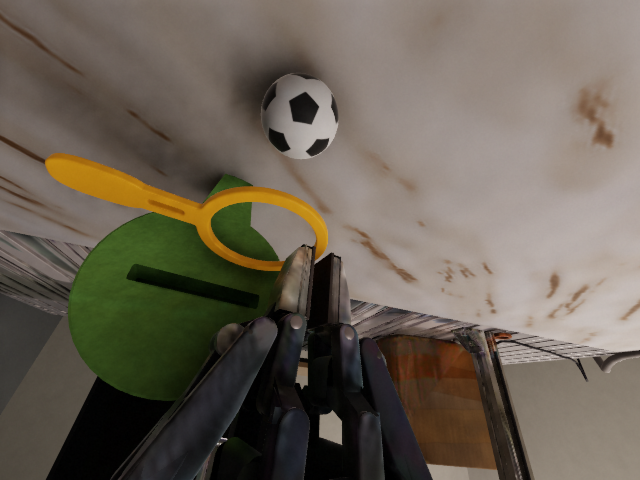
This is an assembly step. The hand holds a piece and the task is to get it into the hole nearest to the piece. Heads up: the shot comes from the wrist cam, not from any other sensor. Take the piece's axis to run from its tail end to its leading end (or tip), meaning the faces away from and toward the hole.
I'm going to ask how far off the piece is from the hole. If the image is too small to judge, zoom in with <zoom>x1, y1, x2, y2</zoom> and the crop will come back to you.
<zoom>30, 40, 400, 410</zoom>
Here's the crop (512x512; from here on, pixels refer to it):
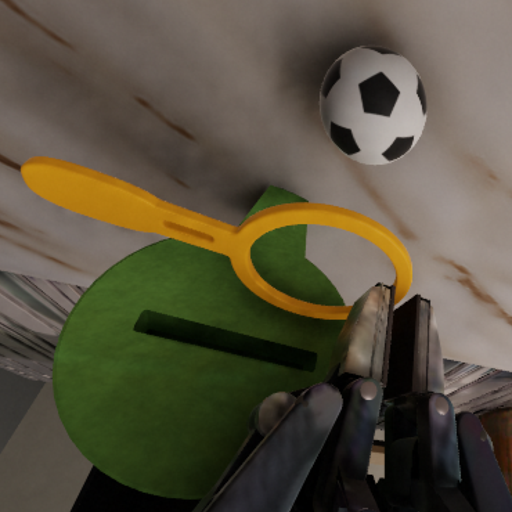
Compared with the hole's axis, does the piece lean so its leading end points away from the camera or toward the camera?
Toward
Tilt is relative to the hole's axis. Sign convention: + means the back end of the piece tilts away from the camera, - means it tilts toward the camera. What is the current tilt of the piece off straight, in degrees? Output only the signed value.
+5
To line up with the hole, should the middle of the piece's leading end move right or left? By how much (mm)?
14.1 mm left
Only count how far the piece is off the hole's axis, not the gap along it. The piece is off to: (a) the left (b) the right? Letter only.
b
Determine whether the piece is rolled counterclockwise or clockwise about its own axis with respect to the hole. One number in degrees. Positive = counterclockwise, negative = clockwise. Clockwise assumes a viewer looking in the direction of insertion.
1
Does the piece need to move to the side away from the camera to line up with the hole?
No
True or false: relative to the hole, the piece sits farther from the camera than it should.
True
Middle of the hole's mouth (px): [235, 343]
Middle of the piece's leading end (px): [298, 310]
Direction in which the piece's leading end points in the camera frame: [-0.50, 0.50, 0.71]
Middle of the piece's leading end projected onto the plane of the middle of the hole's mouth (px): [296, 313]
